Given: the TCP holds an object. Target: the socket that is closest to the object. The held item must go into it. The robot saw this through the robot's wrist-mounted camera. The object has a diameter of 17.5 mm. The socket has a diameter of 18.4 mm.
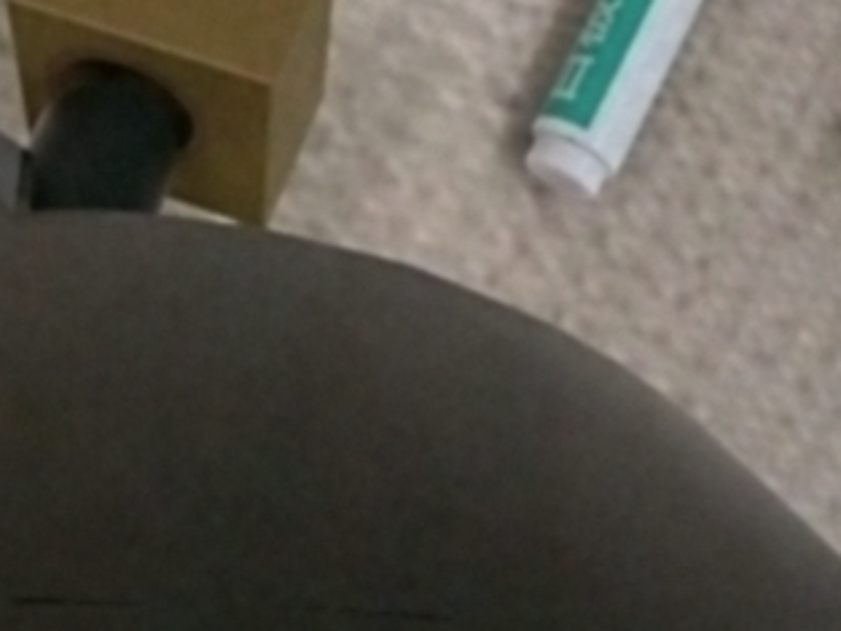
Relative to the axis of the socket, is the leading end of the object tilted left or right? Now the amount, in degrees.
3° left
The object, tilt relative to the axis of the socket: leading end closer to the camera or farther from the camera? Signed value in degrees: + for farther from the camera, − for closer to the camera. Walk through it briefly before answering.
If it were straight, the object would be seen about 62° from end-on
It's seen about 35° from end-on
Its back end leans 62 - 35 = 27° closer to the camera, so its leading end points farther from the camera
=> 27
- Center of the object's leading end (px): [109, 139]
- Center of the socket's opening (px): [124, 106]
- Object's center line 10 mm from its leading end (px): [90, 184]
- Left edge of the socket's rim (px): [58, 72]
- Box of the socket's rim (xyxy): [57, 58, 193, 152]
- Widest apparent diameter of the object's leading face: 142 px
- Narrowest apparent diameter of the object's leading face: 116 px
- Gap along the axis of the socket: 5.0 mm
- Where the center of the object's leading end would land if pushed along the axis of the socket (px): [125, 108]
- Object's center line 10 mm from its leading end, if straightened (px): [75, 205]
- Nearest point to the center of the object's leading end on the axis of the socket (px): [108, 138]
